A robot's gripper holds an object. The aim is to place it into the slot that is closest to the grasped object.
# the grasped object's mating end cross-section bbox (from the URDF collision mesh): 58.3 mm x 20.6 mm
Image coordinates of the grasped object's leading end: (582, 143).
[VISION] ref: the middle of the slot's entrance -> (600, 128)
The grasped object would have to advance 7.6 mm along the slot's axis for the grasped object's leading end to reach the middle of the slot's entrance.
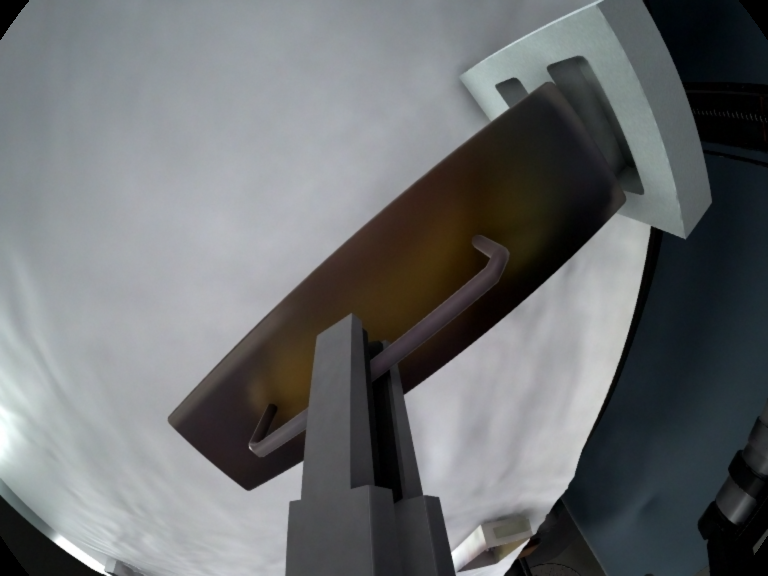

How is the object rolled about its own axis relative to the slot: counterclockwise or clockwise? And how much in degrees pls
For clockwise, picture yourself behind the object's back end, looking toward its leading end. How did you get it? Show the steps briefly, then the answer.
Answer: Across its leading end, its midline runs from (541, 86) to (614, 199)
Matched to the slot, that would run from (548, 83) to (606, 198)
So it's rolled about 12° counterclockwise
So: 12 degrees counterclockwise
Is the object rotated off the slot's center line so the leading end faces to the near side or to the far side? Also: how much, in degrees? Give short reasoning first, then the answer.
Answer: If it were straight, the object would be seen about 55° from end-on
It's seen about 54° from end-on
Its back end leans 55 - 54 = 1° to the near side, so its leading end points to the far side
So: 1 degree to the far side
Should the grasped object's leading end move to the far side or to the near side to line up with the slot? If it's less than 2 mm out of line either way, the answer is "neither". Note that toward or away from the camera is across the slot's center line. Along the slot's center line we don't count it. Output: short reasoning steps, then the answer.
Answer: Leading end at (582, 143), slot at (600, 128)
Gap along the axis ≈ 7.6 mm
Pushed straight in, it lands at (592, 134)
Its miss has a component of 9.8 px to the far side
Scale that way ≈ 1.33 px/mm
Offset = 9.8 / 1.33 = 7.4 mm
So: near side
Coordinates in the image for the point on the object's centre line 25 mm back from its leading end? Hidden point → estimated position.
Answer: (545, 175)
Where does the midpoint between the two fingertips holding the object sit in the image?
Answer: (356, 343)
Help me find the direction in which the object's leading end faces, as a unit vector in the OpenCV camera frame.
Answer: [0.76, -0.64, -0.15]
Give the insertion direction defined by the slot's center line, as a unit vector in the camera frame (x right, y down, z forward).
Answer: [0.76, -0.63, -0.17]
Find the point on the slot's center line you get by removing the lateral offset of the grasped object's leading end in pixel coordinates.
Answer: (589, 137)
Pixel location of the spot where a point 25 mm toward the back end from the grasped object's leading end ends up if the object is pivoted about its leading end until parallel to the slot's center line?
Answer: (544, 175)
